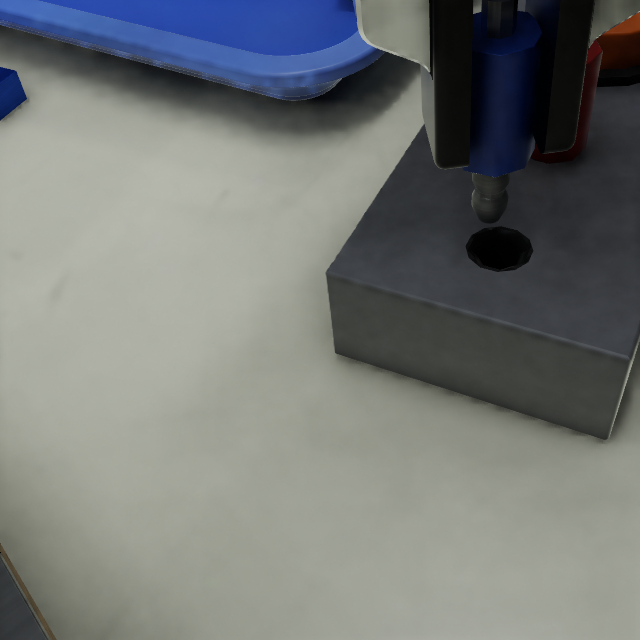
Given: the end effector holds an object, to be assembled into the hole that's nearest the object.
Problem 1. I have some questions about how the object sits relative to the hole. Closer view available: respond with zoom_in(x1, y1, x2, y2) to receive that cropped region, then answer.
zoom_in(360, 70, 580, 290)
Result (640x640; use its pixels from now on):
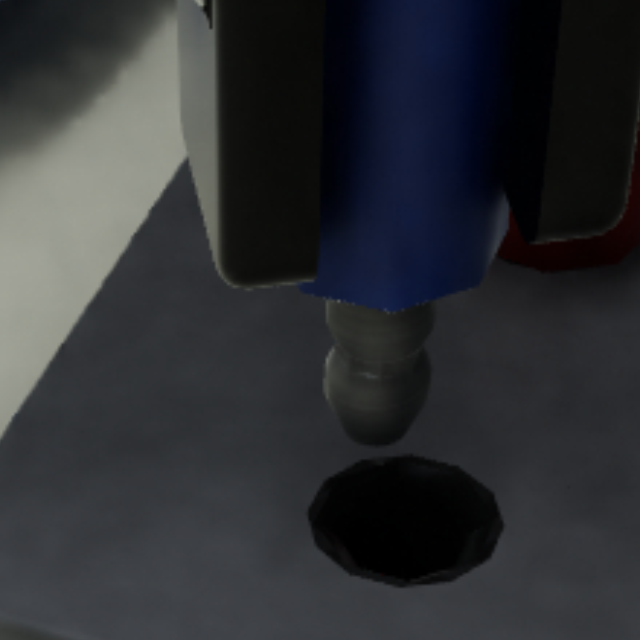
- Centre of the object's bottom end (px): (375, 427)
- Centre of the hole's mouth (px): (405, 519)
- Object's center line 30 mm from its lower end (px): (391, 97)
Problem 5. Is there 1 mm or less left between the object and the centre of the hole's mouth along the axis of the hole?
No
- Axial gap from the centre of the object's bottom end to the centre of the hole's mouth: 8 mm
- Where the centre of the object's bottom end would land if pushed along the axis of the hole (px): (368, 507)
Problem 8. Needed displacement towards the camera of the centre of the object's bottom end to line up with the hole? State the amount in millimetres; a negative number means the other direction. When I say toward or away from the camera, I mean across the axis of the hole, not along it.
1
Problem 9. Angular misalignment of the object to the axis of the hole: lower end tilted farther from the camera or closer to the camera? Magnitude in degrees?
0 degrees
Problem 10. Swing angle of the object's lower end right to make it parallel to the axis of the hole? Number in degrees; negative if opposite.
-1
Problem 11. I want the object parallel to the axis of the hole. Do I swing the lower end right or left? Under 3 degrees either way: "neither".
neither
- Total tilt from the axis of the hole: 1 degree
